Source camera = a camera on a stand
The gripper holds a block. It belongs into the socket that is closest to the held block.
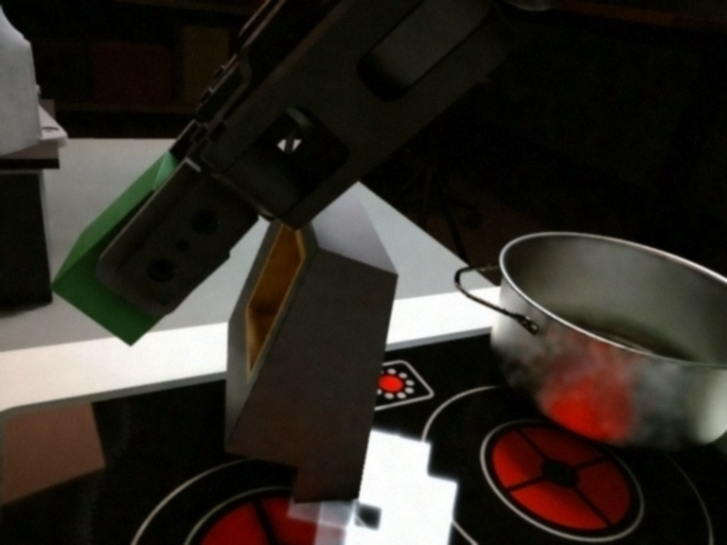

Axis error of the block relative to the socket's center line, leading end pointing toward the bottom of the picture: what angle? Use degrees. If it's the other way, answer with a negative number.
22
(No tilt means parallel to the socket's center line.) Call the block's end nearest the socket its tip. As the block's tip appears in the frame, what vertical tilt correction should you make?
Tip tilted up
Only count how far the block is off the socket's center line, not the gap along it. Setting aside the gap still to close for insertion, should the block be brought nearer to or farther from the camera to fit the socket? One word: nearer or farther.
farther
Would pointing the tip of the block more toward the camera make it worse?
No
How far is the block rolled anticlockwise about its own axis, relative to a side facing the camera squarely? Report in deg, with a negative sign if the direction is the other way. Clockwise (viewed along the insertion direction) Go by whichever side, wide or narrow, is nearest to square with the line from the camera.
-22
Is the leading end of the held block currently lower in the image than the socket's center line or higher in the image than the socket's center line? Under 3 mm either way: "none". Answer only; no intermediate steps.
Lower
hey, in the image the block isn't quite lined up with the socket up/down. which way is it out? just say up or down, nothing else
down
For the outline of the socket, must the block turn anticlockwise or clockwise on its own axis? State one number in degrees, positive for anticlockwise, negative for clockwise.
-1
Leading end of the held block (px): [184, 273]
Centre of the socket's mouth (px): [271, 286]
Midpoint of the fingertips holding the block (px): [152, 243]
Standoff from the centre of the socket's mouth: 27.5 mm
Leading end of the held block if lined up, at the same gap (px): [187, 260]
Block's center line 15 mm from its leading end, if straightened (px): [132, 257]
